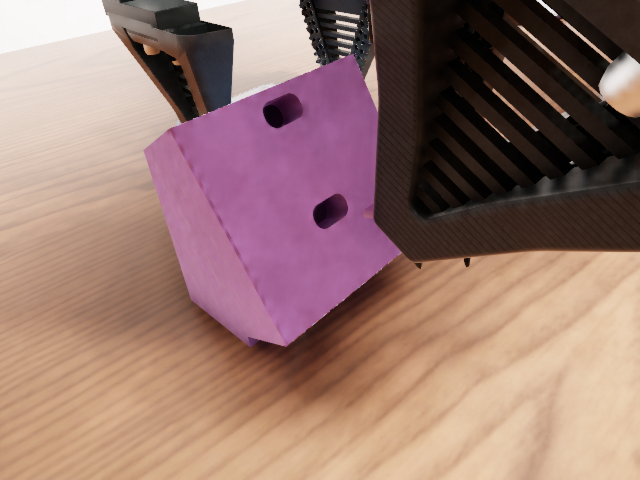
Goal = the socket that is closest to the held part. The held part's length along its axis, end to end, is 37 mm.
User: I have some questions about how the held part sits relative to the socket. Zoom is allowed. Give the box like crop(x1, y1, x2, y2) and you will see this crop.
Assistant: crop(300, 150, 410, 260)
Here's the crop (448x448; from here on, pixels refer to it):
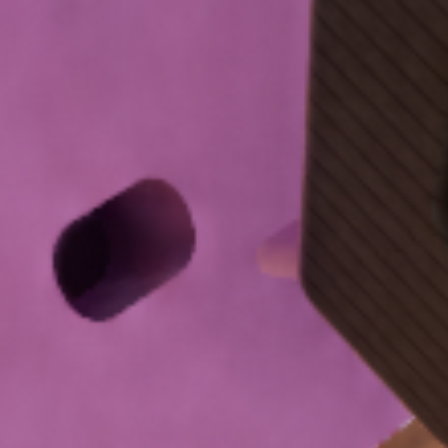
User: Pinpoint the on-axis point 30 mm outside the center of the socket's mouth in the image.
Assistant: (431, 192)
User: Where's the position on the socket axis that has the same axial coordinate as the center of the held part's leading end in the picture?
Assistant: (265, 223)
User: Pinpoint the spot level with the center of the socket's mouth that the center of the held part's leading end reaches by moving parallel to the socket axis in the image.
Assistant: (156, 259)
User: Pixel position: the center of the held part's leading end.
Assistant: (297, 234)
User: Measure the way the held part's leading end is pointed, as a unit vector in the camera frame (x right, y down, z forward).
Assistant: [-0.66, -0.17, 0.73]
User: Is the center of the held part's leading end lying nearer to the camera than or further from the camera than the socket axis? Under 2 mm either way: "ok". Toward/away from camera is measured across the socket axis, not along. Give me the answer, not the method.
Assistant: Further
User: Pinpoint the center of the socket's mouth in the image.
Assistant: (126, 248)
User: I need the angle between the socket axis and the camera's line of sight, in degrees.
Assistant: 37
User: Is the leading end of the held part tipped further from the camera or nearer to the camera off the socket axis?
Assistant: Nearer
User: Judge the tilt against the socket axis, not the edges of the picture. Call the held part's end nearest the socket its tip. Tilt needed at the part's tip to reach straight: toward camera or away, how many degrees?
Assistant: Away, 5°
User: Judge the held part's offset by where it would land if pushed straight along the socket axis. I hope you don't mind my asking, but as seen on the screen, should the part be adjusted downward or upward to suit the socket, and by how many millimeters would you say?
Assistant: Upward, 1 mm
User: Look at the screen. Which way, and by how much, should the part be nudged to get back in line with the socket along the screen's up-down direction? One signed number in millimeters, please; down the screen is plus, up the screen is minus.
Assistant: -1 mm
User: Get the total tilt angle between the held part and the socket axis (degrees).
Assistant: 15
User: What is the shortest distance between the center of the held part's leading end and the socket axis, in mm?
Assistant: 3
